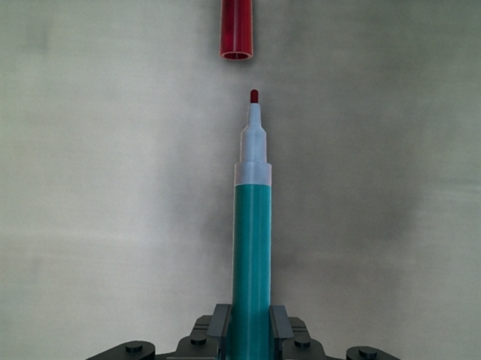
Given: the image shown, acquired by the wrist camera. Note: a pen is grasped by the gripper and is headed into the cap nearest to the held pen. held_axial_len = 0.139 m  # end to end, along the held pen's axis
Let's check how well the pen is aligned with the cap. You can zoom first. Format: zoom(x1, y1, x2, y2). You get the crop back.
zoom(180, 0, 380, 200)
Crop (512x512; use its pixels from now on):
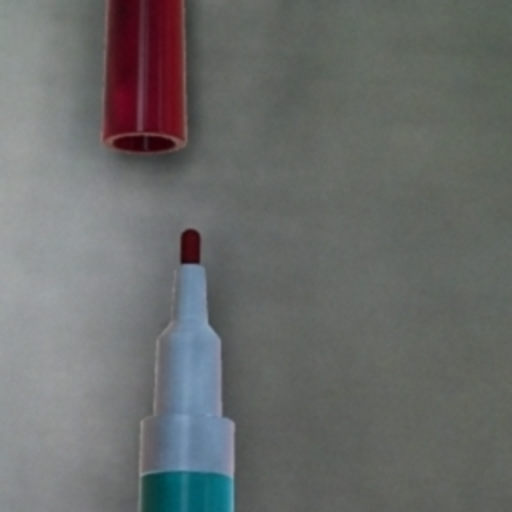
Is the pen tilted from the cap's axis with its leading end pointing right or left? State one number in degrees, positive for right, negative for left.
0
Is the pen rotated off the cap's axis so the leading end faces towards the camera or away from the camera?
Away
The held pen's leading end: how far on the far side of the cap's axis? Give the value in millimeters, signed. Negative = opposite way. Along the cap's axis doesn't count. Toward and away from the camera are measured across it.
-22.1
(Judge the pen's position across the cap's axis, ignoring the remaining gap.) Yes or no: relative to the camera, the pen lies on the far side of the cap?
No
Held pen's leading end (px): (190, 230)
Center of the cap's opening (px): (143, 143)
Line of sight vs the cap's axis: 76 deg
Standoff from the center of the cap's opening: 20.3 mm
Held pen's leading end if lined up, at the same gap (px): (142, 248)
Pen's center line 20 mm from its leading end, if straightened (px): (189, 344)
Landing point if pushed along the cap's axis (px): (192, 112)
